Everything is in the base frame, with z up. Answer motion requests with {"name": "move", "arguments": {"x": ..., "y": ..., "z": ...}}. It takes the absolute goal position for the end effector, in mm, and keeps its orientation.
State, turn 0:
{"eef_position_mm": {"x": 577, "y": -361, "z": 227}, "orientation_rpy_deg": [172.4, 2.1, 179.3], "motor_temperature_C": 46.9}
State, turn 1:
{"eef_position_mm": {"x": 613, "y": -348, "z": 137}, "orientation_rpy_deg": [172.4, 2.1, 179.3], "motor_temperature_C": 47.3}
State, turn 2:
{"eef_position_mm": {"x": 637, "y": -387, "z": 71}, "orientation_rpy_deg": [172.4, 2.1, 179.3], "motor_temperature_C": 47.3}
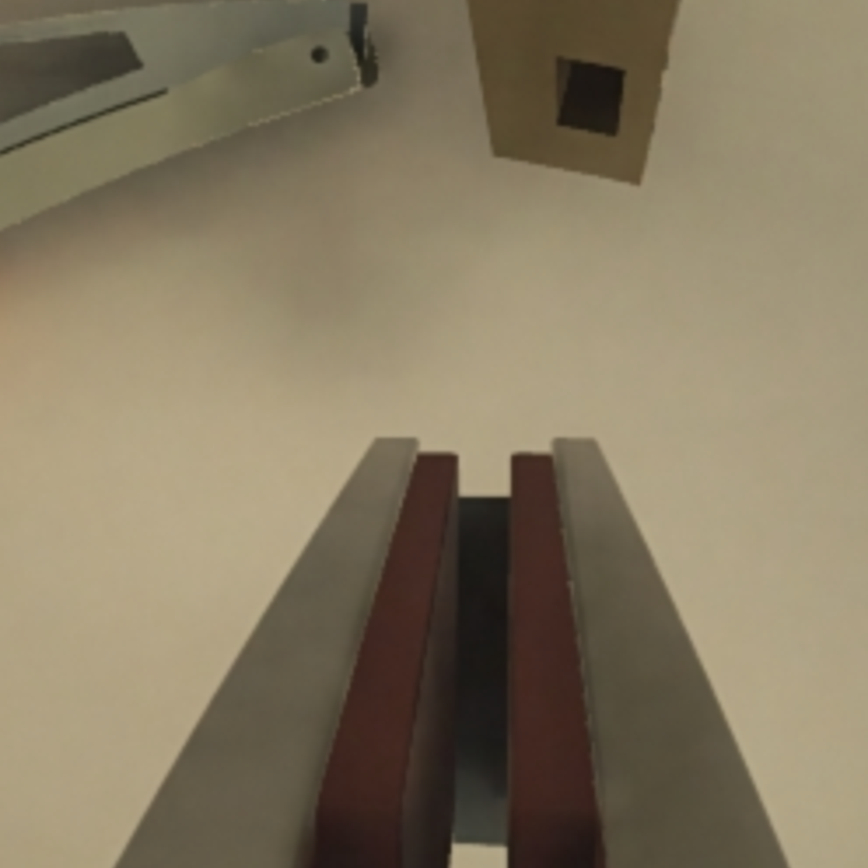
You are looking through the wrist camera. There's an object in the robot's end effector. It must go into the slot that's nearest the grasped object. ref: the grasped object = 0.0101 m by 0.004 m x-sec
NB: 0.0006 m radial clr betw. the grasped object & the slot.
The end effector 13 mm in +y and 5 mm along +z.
{"name": "move", "arguments": {"x": 637, "y": -374, "z": 76}}

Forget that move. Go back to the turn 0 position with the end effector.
{"name": "move", "arguments": {"x": 577, "y": -361, "z": 227}}
